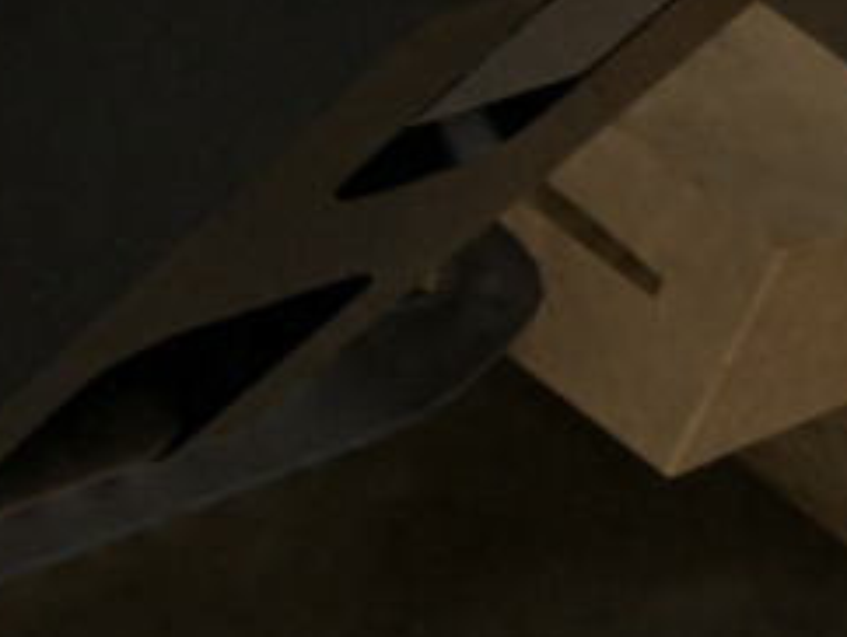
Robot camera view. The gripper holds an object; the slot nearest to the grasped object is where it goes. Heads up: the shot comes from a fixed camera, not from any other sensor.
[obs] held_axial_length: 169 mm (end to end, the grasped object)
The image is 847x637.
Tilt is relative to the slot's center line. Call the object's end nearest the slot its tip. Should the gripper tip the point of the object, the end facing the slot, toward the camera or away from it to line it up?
Away from it
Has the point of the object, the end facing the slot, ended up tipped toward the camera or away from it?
Toward the camera
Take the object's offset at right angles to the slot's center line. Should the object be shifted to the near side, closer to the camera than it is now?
Yes
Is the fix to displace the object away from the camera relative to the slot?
No
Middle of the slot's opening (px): (534, 191)
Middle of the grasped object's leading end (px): (496, 223)
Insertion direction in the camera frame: [0.49, -0.14, 0.86]
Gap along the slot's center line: 3.1 mm
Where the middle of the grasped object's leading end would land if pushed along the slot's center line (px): (522, 215)
